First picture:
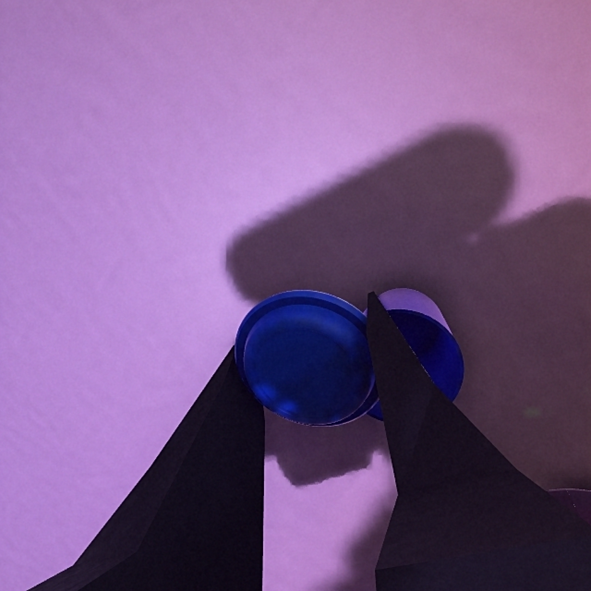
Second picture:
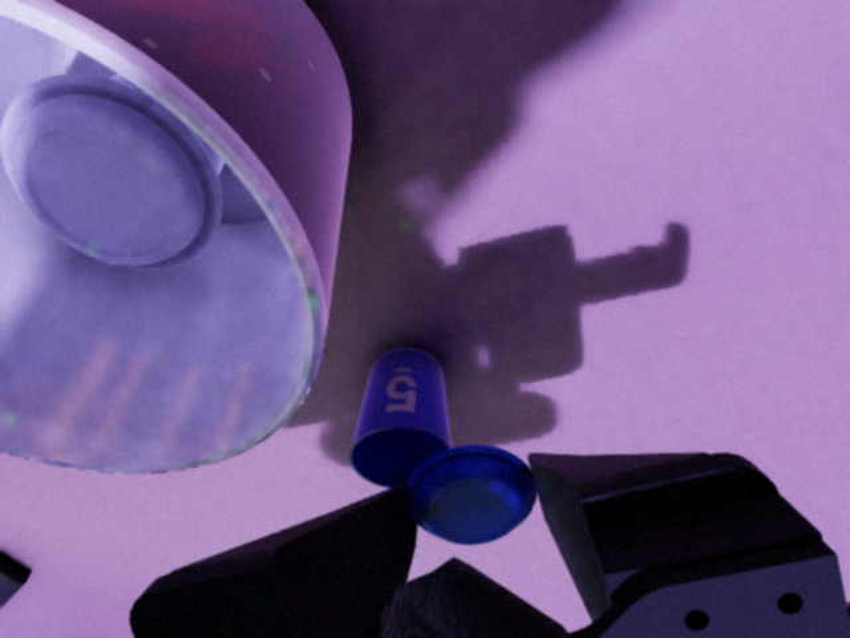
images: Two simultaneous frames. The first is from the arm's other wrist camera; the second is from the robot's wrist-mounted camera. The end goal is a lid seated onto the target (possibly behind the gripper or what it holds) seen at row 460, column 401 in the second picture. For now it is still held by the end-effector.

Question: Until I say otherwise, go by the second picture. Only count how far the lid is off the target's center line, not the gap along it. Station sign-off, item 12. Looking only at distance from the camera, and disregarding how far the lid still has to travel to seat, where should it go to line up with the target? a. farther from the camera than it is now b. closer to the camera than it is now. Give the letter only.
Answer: b
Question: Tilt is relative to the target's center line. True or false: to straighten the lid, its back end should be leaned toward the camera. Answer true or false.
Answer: false
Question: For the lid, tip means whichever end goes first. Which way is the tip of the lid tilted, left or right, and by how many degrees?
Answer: Left, 3 degrees
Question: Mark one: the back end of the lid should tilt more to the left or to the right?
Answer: left
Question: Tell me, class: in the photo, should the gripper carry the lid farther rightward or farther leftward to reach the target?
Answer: It should carry it farther leftward.
